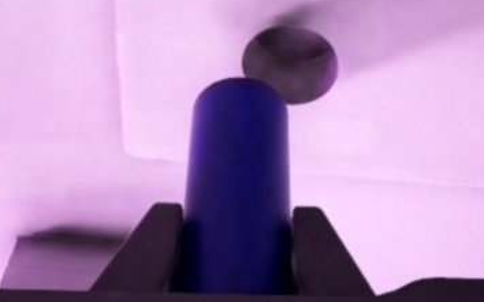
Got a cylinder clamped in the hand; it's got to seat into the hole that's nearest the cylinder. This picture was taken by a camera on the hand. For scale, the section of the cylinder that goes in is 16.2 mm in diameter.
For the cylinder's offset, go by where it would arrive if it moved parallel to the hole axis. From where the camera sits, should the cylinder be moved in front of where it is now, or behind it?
in front
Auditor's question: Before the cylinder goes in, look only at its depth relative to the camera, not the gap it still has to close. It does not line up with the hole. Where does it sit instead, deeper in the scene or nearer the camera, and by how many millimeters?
Deeper in the scene, 2.9 mm
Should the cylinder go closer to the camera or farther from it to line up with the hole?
Closer
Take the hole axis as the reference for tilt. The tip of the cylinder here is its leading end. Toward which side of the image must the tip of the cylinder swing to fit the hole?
Right
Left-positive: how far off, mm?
7.1 mm
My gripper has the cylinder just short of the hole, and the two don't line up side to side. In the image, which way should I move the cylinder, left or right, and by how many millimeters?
Right, 7.1 mm
